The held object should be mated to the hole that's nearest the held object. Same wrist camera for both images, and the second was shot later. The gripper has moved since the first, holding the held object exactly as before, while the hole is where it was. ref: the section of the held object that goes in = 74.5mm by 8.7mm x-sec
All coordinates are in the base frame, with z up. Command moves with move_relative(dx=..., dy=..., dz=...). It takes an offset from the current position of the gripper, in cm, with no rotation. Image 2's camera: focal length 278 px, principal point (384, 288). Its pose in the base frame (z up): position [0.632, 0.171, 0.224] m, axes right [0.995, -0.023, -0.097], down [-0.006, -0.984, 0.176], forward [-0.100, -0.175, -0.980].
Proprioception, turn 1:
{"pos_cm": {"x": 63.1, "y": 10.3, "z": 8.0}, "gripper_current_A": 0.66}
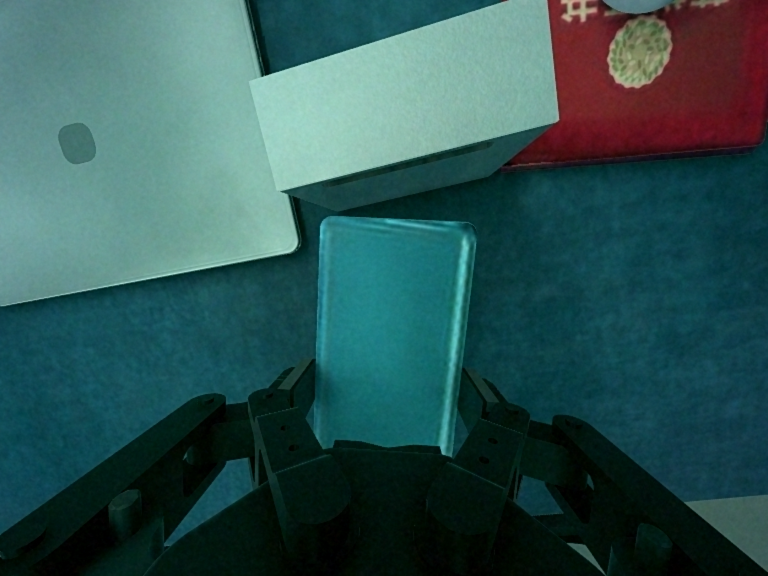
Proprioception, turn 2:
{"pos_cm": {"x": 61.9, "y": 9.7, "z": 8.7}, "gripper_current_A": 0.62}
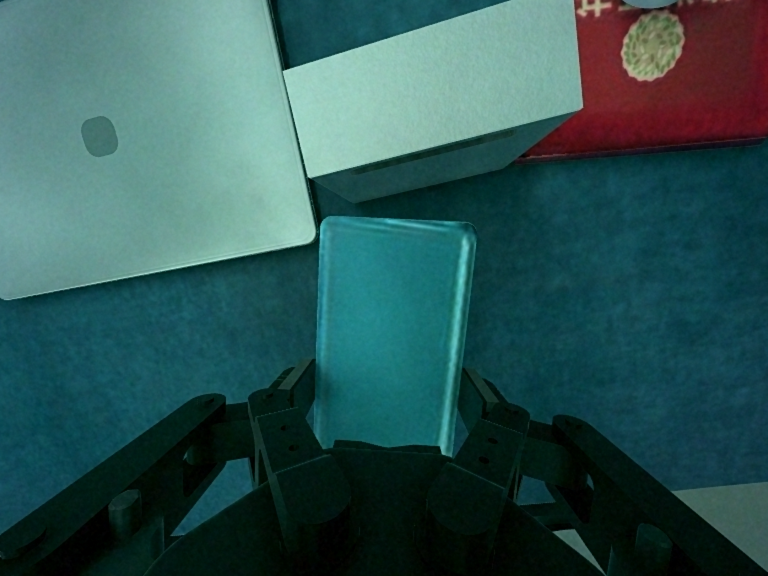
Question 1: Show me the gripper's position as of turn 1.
{"x": 63.1, "y": 10.3, "z": 8.0}
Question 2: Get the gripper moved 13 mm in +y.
move_relative(dx=0.0, dy=1.3, dz=0.0)
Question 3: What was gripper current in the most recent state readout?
0.62 A
